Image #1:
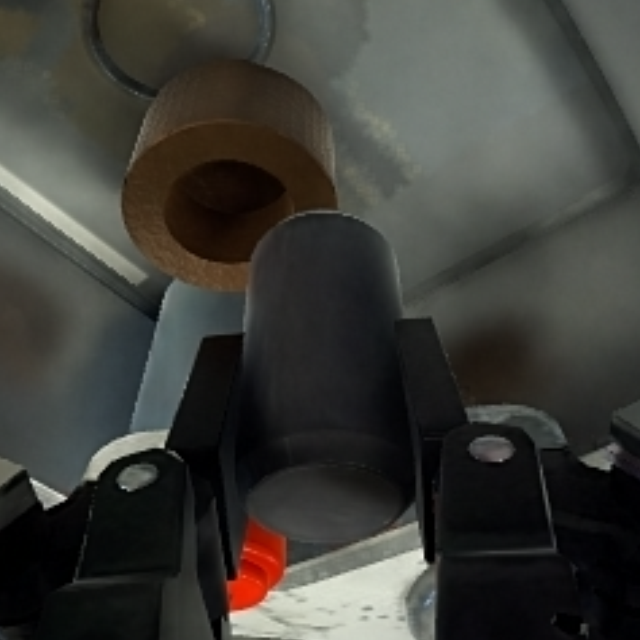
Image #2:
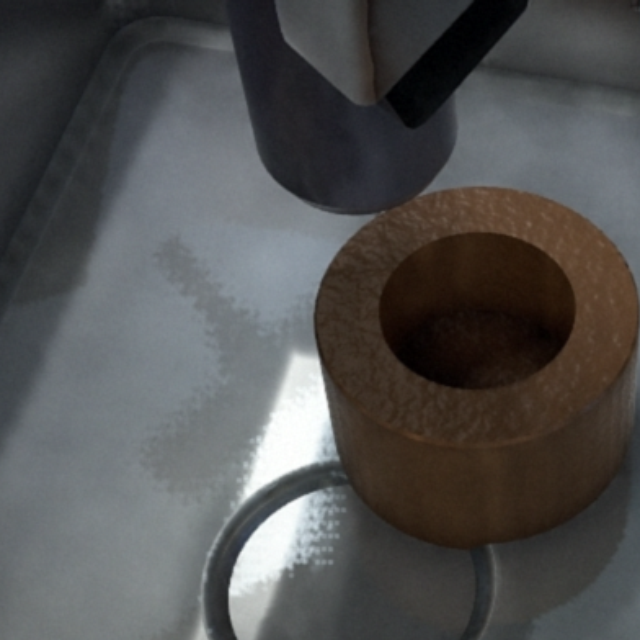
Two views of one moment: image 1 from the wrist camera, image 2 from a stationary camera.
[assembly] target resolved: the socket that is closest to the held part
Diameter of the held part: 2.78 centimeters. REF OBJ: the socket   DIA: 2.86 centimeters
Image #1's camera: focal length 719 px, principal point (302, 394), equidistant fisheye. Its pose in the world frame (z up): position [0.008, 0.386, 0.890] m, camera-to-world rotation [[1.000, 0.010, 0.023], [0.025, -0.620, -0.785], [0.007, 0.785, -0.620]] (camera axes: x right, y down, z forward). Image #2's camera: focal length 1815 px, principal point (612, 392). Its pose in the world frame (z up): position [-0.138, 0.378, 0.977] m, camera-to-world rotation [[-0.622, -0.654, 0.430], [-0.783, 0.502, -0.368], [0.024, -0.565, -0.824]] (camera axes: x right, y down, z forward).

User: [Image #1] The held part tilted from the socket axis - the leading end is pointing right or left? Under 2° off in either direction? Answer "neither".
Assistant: neither
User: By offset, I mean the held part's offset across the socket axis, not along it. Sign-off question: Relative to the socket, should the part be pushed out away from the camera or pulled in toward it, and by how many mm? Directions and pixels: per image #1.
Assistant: Out away from the camera, 6 mm
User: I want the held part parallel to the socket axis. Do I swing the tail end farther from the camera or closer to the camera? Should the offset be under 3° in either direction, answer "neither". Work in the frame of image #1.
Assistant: neither
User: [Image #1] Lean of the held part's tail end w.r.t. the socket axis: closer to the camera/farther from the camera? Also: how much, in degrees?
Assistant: Closer, 1.4°
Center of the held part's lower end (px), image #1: (323, 258)
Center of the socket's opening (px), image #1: (228, 214)
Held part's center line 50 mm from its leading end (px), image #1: (326, 481)
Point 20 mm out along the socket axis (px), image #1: (221, 276)
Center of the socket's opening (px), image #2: (477, 308)
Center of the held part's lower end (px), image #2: (360, 148)
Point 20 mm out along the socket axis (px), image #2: (472, 219)
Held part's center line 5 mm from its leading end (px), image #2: (356, 124)
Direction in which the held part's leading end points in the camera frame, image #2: [-0.02, 0.54, 0.84]
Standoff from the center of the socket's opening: 20 mm
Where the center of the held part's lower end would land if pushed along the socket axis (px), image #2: (372, 240)
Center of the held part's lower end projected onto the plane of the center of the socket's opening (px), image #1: (320, 197)
